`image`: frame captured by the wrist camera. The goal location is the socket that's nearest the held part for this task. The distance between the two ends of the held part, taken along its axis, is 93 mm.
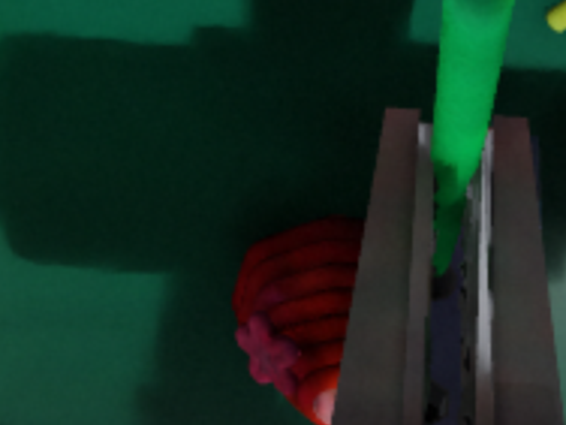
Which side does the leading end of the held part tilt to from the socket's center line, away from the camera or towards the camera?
away

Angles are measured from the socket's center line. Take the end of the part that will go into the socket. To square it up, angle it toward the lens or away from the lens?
Toward the lens

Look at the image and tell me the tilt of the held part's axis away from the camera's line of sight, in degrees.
15 degrees

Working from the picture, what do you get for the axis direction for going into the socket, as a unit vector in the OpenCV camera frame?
[-0.01, 0.54, 0.84]

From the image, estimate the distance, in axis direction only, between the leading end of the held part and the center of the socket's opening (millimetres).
29.3 mm

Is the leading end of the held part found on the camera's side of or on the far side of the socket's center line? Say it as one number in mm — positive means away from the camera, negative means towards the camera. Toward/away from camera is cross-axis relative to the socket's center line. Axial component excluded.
-5.8

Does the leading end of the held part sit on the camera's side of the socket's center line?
yes

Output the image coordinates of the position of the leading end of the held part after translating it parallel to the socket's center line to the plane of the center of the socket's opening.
(422,305)

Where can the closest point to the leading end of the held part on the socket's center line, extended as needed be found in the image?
(445,233)

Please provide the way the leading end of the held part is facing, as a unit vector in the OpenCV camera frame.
[0.00, 0.51, 0.86]

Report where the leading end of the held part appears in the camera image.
(430,262)

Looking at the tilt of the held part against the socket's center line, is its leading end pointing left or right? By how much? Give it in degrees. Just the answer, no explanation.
0 degrees

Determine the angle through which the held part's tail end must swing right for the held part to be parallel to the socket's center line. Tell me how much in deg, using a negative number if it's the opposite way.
0

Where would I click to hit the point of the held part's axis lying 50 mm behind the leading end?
(449,154)

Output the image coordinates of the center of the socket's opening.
(435,280)
